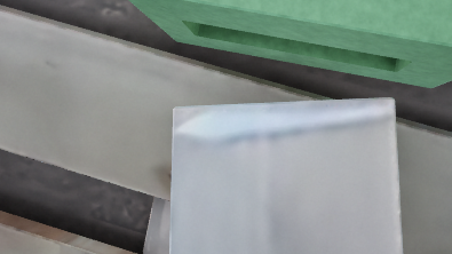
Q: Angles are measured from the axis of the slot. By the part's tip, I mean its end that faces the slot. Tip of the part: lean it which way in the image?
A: Right
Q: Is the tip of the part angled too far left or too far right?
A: Too far left
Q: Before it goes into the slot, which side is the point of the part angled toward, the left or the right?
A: It's angled toward the left.
